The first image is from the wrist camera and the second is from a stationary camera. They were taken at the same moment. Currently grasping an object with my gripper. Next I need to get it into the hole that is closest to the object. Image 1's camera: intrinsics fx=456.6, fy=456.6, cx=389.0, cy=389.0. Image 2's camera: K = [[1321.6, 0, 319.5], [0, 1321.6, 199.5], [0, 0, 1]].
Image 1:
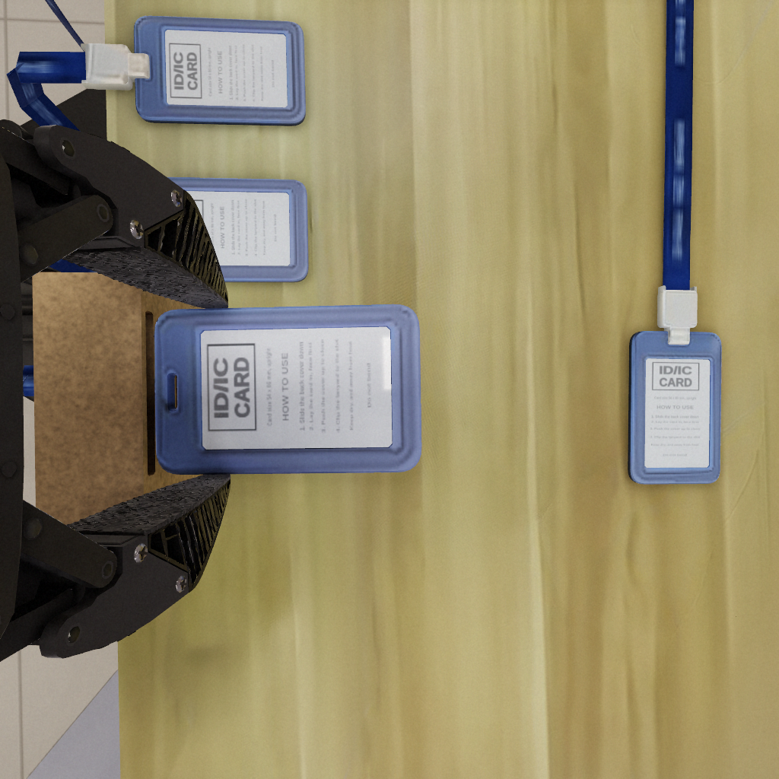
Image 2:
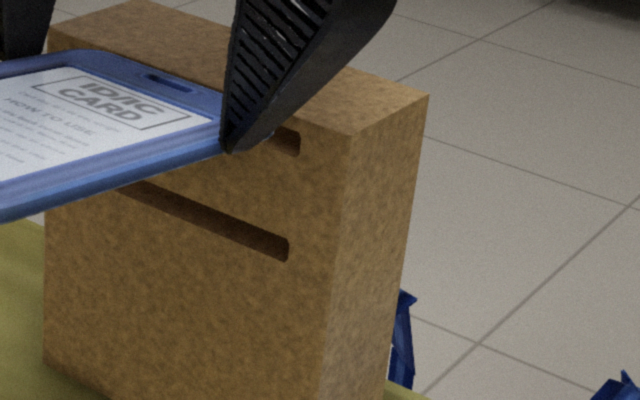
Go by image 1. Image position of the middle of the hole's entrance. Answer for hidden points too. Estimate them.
[150, 393]
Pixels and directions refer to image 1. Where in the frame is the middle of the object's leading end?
[156, 392]
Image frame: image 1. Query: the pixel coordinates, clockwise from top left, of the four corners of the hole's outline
[145, 309], [153, 312], [155, 473], [147, 476]
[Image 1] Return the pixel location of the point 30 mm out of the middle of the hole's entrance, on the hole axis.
[221, 392]
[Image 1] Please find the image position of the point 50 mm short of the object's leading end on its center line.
[274, 390]
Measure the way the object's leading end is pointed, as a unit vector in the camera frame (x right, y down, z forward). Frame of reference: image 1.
[-1.00, 0.02, 0.04]
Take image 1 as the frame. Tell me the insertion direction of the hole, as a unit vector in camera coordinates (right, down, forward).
[-1.00, 0.01, -0.08]
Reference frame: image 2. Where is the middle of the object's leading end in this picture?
[184, 87]
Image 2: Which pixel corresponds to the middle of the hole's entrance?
[194, 107]
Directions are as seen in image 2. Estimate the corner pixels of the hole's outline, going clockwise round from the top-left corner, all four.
[98, 59], [301, 133], [298, 159], [97, 83]
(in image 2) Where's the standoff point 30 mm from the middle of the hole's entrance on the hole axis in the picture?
[123, 137]
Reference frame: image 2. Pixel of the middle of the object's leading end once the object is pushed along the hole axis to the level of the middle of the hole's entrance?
[197, 82]
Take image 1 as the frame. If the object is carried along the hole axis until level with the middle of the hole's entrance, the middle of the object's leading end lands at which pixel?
[142, 392]
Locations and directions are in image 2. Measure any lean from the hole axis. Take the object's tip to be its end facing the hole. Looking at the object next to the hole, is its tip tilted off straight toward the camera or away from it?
Its tip is tilted off away from the camera.
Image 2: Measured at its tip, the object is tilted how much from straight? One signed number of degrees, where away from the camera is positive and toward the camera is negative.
+4°
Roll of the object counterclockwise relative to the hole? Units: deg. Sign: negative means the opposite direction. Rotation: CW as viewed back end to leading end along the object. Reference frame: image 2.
0
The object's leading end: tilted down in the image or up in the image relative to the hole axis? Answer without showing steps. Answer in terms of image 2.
Down
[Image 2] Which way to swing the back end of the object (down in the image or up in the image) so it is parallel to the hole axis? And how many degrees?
Down, 5°
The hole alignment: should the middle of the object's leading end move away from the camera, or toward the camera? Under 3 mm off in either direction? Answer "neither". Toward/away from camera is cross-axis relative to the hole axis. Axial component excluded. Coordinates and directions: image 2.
Away
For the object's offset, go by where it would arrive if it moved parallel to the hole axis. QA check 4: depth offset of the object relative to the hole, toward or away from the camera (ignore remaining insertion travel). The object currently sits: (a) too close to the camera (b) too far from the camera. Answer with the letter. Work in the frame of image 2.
a
